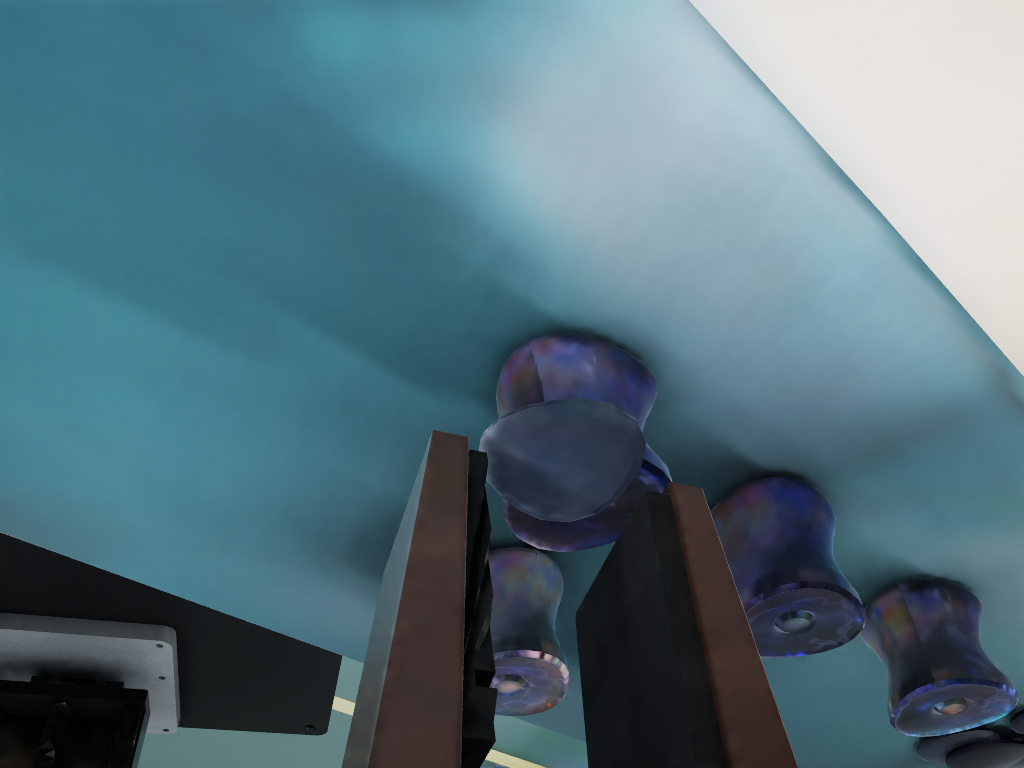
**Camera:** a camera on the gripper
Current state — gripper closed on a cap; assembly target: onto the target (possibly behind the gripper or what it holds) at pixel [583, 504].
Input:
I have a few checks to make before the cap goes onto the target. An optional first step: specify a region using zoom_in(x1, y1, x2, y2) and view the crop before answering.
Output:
zoom_in(330, 230, 730, 630)
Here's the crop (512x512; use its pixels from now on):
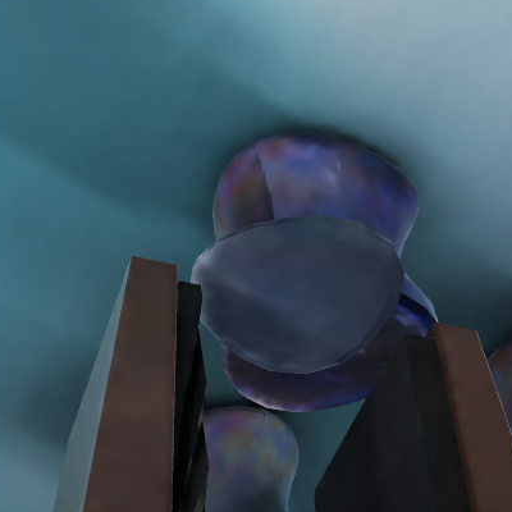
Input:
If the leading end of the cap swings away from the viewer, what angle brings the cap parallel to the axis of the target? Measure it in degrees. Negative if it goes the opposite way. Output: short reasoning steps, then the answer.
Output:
Leading end at [296, 290]
10 mm back along its center line: [304, 367]
If it were straight, that would be at [305, 376]
The difference has a component of 8.0 px toward the viewer
At about 6.65 px/mm, that's 8.0 / 6.65 = 1.2 mm
Its back end leans asin(1.2 / 10) = 7° that way, so its leading end points away from the viewer
So: -7
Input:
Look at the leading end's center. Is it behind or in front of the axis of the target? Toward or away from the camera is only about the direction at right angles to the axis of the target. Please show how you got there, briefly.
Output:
Leading end at [296, 290], target at [323, 350]
Gap along the axis ≈ 2.0 mm
Pushed straight on, it lands at [295, 274]
Its miss has a component of 79.1 px toward the viewer
Scale that way ≈ 6.25 px/mm
Offset = 79.1 / 6.25 = 12.7 mm
So: In front
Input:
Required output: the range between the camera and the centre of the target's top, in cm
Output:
12.6 cm
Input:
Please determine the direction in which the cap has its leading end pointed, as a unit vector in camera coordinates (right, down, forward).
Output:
[-0.03, -0.63, 0.78]
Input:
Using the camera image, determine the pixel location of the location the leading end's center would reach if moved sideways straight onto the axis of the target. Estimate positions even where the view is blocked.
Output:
[325, 366]
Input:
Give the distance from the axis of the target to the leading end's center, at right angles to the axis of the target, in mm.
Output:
12.8
